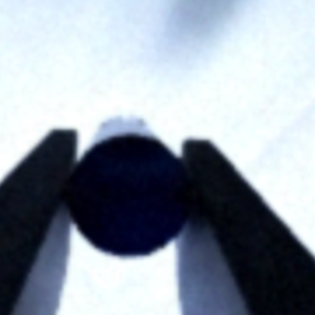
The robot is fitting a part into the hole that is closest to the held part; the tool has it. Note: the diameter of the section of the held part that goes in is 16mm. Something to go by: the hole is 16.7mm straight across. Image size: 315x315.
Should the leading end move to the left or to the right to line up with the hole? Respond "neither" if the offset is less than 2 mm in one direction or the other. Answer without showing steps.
neither
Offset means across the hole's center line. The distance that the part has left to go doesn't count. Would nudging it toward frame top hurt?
Yes
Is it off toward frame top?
Yes
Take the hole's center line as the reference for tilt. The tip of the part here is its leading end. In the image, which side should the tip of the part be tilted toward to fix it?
Right
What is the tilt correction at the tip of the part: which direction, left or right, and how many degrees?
Right, 4°
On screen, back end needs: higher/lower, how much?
Lower, 6°
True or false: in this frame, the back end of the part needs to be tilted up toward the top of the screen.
False
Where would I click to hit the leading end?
(123, 158)
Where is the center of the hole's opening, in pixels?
(125, 147)
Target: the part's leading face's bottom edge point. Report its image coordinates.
(123, 196)
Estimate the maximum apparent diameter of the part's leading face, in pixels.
77
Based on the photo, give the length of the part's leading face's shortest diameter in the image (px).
76
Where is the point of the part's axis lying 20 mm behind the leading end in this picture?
(124, 169)
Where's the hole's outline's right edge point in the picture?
(158, 148)
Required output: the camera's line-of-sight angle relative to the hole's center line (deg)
11
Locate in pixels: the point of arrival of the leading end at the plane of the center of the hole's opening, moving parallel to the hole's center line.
(130, 137)
